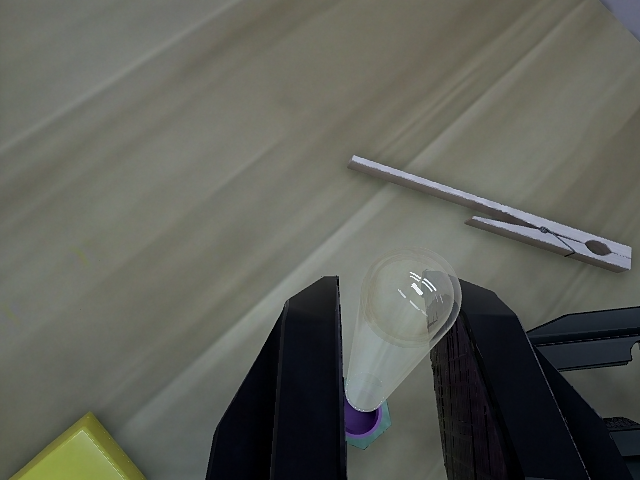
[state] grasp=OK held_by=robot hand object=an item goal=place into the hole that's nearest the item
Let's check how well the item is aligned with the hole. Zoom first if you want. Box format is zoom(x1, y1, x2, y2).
zoom(320, 340, 450, 470)
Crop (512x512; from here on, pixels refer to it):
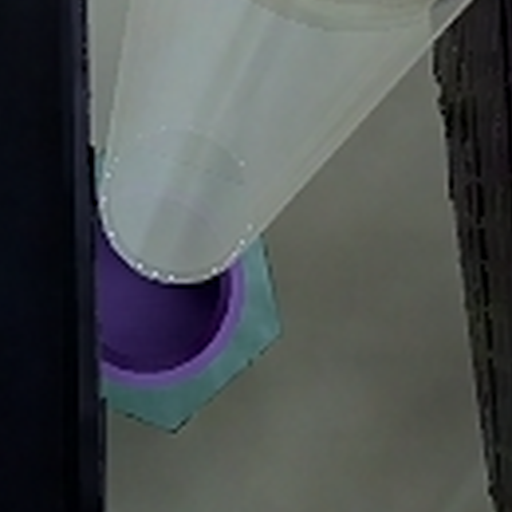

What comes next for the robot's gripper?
Tilt the item's tail end 3° toward the bottom of the picture, pivoting on its leading end. Move the item 3.3 mm left and 7.4 mm toward the bottom of the picture. Then slide it straight in.

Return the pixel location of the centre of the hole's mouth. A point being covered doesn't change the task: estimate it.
(145, 282)

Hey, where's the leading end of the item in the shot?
(178, 200)

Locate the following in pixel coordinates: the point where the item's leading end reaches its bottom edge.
(180, 284)

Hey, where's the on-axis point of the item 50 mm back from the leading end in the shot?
(208, 139)

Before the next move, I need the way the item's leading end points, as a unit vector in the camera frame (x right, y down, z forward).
[0.03, 0.34, 0.94]

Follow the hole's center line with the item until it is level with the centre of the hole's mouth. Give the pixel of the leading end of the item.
(178, 202)
